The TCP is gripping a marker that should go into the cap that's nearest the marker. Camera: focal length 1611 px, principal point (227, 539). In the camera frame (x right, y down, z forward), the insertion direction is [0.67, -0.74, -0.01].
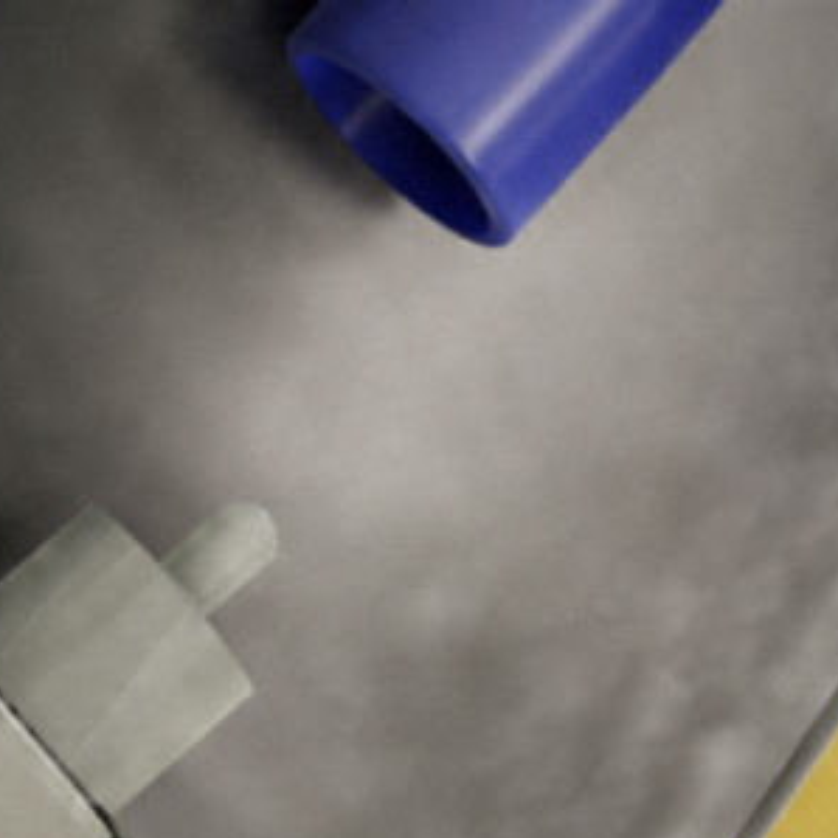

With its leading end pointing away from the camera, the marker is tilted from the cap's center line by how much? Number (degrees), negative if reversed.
+9

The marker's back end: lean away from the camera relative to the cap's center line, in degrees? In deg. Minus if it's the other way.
-9

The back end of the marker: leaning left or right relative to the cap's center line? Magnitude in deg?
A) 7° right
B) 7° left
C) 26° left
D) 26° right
B

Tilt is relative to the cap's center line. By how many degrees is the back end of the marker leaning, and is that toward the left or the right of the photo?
7°, toward the left.

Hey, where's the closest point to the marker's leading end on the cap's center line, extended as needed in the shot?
(153, 414)

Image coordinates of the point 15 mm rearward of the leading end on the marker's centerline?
(66, 689)

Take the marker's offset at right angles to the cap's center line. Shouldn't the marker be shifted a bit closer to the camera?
No

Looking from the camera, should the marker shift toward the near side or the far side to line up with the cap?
Far side

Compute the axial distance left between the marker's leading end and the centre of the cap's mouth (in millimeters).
21.5 mm

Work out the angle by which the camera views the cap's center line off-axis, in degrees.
76°

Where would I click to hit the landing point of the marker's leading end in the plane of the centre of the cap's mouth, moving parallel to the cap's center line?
(522, 234)

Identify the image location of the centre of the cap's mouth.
(394, 147)

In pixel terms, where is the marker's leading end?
(268, 515)
